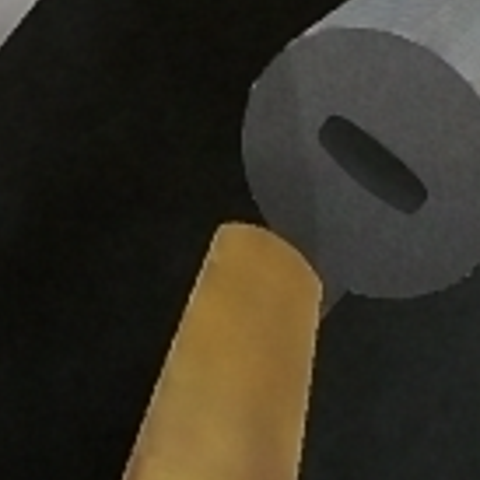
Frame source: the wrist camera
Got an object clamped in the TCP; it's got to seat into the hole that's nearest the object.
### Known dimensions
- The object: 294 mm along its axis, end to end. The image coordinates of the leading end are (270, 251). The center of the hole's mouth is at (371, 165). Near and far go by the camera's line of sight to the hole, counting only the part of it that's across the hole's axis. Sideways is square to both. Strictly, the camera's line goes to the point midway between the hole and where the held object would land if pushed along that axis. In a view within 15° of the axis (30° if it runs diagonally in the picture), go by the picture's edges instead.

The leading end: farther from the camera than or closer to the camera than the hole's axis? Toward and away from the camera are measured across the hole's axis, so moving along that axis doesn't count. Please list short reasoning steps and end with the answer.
Leading end at (270, 251), hole at (371, 165)
Gap along the axis ≈ 34.2 mm
Pushed straight in, it lands at (353, 179)
Its miss has a component of 22.7 px farther from the camera
Scale that way ≈ 4.77 px/mm
Offset = 22.7 / 4.77 = 4.8 mm
Answer: farther

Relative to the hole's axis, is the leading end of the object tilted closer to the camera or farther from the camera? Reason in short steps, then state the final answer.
Leading end at (270, 251)
50 mm back along its center line: (238, 359)
If it were straight, that would be at (126, 378)
The difference has a component of 83.1 px closer to the camera
At about 5.3 px/mm, that's 83.1 / 5.3 = 15.7 mm
Its rear end leans asin(15.7 / 50) = 18° that way, so its leading end points farther from the camera
Answer: farther
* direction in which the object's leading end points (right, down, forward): [0.10, -0.30, 0.95]
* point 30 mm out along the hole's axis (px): (300, 228)
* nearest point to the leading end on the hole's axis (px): (289, 237)
